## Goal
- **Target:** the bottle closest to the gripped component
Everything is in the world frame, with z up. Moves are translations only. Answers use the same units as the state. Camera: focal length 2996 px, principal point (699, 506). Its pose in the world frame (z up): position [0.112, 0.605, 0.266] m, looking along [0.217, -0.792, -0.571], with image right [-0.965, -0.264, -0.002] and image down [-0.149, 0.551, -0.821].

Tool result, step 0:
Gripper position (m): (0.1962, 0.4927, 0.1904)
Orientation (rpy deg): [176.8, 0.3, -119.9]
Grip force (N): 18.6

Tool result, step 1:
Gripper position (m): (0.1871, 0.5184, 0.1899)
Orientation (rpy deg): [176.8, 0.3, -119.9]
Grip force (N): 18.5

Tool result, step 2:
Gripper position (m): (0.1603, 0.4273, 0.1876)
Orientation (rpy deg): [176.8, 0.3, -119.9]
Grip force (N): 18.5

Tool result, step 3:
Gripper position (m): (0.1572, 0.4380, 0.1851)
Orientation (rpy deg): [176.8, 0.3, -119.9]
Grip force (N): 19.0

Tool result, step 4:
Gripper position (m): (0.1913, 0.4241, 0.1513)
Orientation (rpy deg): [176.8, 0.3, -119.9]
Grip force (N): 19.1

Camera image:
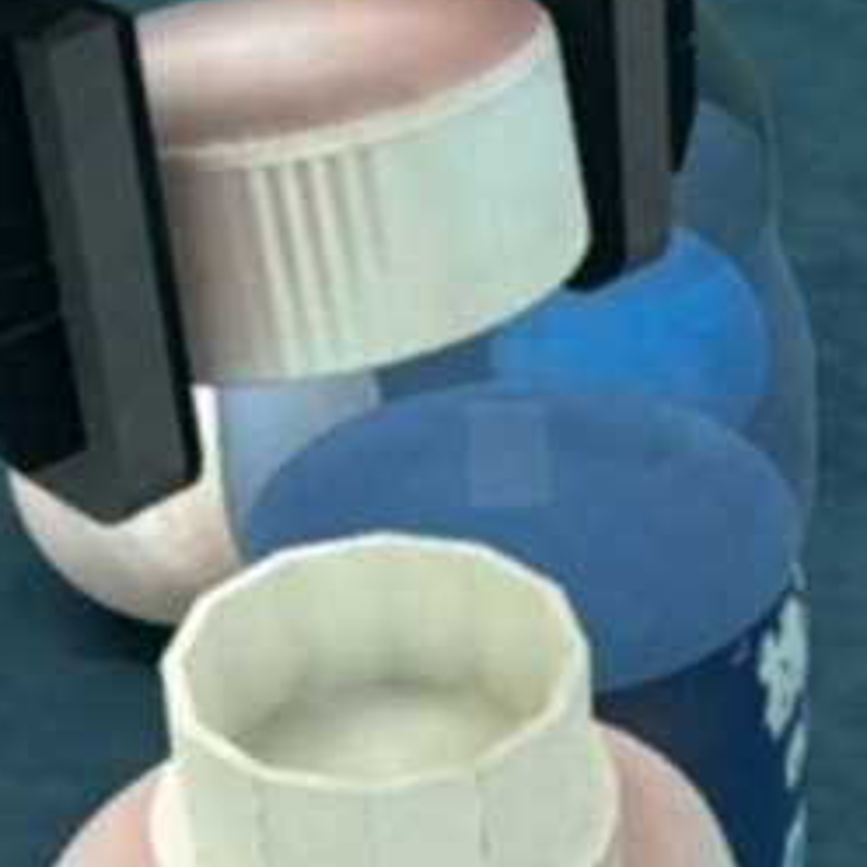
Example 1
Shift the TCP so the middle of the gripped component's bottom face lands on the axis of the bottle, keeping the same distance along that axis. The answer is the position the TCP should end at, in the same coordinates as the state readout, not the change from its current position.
(0.1889, 0.4258, 0.1513)
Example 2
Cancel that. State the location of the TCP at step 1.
(0.1871, 0.5184, 0.1899)
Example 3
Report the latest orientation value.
[176.8, 0.3, -119.9]
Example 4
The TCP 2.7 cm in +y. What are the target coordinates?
(0.1913, 0.4511, 0.1513)
